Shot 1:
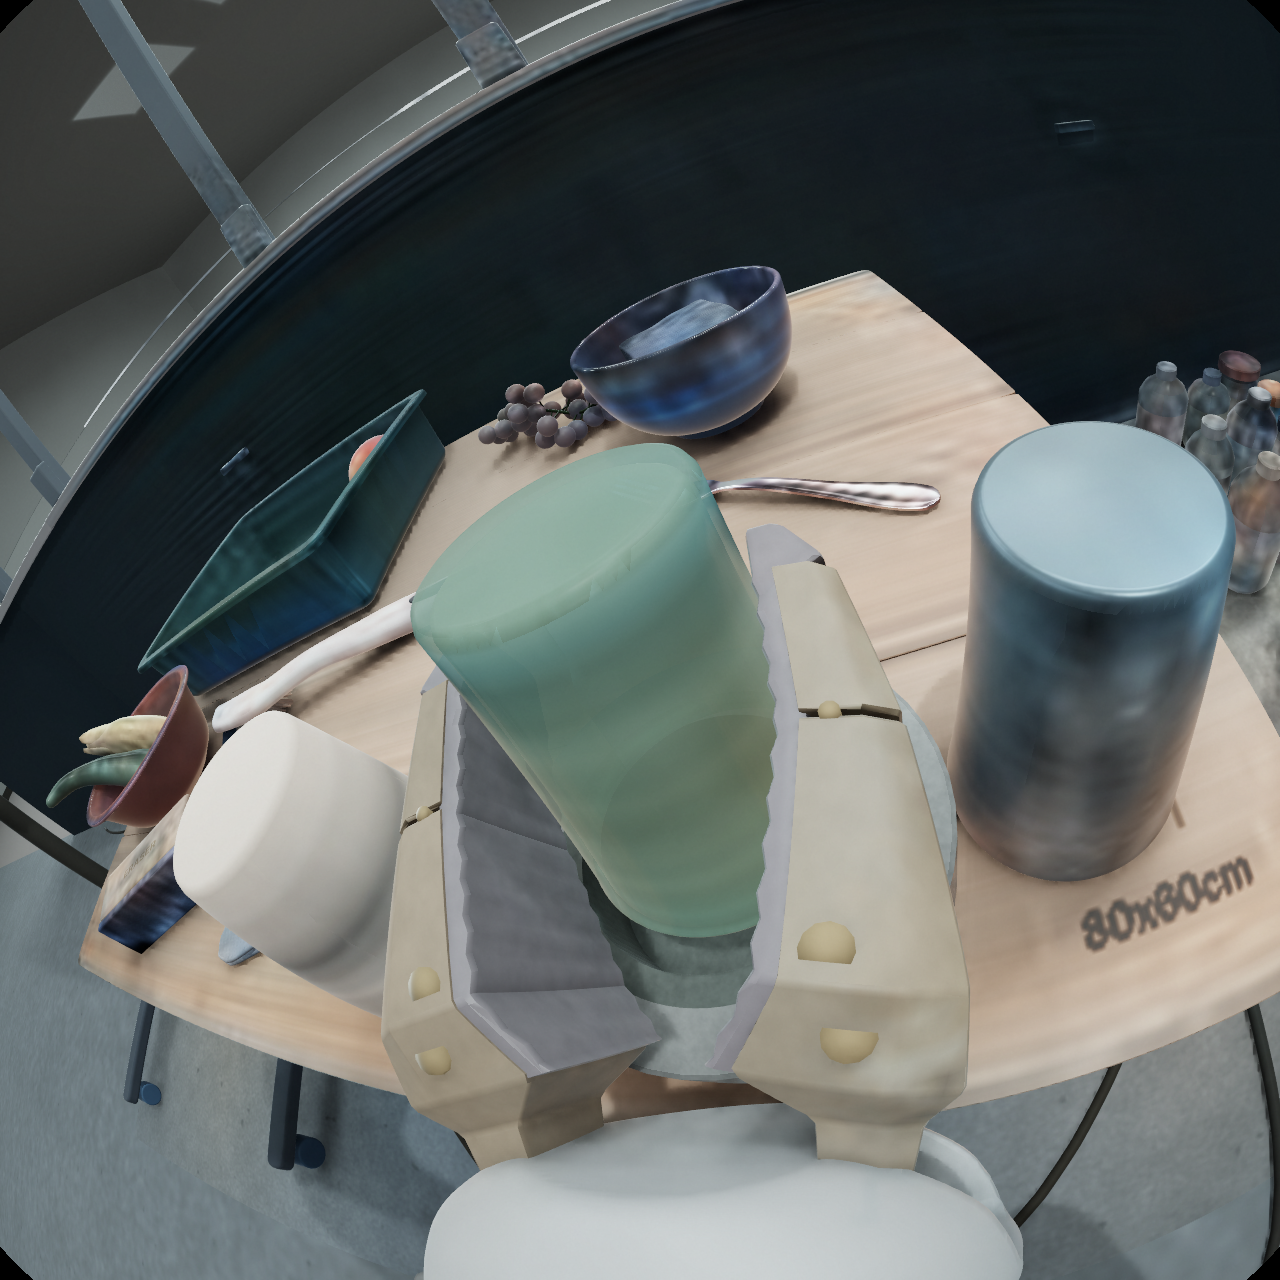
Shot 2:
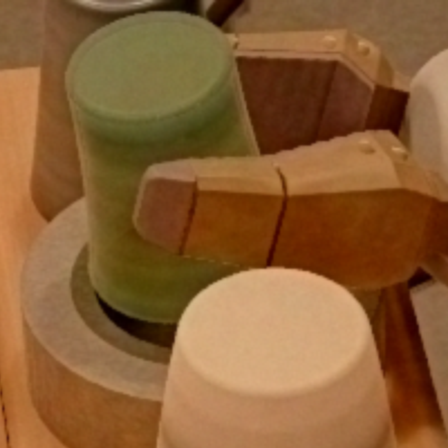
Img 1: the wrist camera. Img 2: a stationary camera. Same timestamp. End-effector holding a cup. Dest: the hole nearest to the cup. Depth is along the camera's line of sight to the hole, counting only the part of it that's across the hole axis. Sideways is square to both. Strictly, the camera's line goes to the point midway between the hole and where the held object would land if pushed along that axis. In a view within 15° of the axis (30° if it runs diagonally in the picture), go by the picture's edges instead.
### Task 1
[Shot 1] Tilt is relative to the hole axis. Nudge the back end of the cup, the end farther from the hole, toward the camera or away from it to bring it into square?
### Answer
Toward the camera
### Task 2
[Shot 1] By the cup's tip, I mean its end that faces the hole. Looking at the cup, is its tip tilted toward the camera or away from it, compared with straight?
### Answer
toward
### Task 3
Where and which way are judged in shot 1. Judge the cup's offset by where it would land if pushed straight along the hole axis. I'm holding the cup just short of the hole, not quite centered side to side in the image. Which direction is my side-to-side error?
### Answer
Rightward.
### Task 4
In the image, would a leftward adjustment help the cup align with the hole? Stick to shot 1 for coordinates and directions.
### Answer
Yes
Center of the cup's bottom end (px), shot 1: (718, 808)
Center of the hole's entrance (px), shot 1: (707, 834)
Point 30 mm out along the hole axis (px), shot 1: (659, 781)
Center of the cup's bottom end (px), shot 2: (190, 255)
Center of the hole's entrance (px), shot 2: (202, 279)
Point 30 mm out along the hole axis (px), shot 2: (199, 211)
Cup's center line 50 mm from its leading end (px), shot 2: (165, 143)
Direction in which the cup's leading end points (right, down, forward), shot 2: [0.14, 0.71, 0.69]
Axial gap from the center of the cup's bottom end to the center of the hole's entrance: 6.5 mm
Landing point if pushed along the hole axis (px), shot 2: (190, 269)
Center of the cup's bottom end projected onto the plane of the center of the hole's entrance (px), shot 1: (727, 819)
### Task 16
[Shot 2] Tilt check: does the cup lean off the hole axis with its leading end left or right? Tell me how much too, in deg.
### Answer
Right, 8 deg
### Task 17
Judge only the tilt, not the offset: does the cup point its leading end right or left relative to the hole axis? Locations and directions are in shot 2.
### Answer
Right
